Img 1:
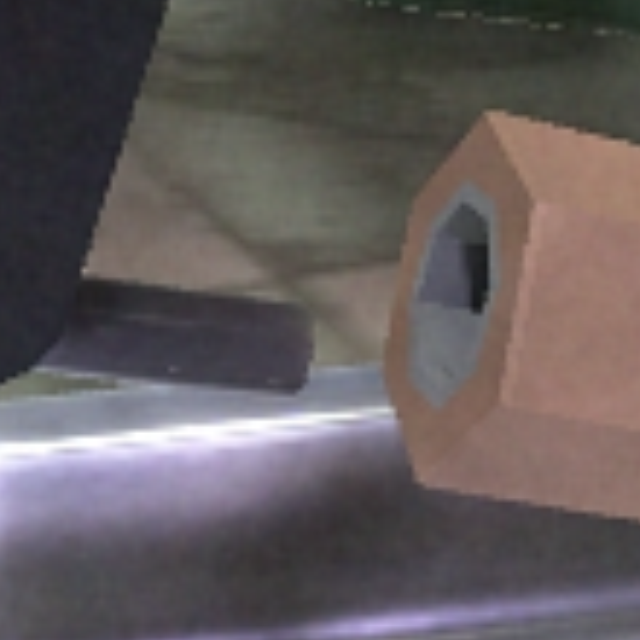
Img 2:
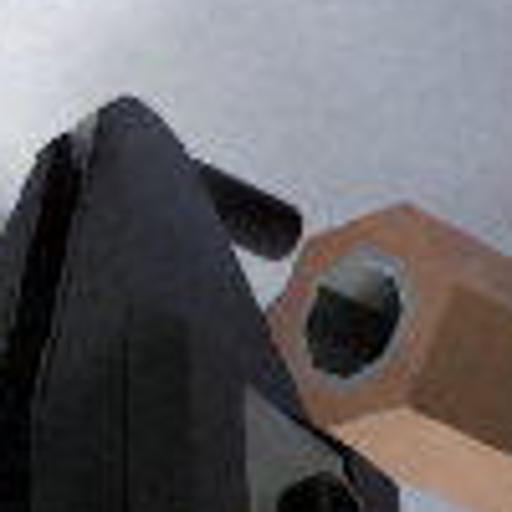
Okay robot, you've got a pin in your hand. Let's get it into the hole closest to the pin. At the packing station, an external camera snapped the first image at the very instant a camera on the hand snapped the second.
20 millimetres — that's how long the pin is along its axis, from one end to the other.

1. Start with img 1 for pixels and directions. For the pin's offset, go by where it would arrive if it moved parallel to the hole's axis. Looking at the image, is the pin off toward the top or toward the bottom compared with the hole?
It's off toward the bottom of the image.

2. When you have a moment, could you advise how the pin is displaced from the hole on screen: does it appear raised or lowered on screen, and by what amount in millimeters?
Lowered, 4 mm

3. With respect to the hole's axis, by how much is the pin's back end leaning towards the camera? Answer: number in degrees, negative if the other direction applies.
+2

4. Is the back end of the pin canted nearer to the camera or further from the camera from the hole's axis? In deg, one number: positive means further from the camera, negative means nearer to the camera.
-2

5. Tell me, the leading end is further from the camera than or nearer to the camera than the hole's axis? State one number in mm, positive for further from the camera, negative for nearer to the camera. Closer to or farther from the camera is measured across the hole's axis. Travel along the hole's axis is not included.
+2

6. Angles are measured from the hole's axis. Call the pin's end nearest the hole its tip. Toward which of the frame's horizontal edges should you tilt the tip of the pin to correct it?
Toward the bottom edge

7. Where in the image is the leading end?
[300, 352]

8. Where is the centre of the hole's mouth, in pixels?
[451, 293]

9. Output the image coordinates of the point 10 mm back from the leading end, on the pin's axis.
[113, 329]

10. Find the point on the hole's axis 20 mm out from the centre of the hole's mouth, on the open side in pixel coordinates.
[82, 219]

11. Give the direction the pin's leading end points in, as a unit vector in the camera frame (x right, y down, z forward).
[0.90, 0.20, 0.39]

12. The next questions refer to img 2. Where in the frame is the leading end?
[283, 234]

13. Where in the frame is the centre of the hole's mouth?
[352, 318]

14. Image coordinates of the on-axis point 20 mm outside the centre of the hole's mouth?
[169, 229]

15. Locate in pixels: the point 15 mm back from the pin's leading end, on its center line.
[135, 164]

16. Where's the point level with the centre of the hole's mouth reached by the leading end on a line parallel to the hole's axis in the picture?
[345, 265]

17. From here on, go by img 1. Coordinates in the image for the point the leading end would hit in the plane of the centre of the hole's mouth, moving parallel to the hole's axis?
[424, 374]

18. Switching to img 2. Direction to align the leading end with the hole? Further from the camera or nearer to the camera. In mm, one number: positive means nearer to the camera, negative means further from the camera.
+3
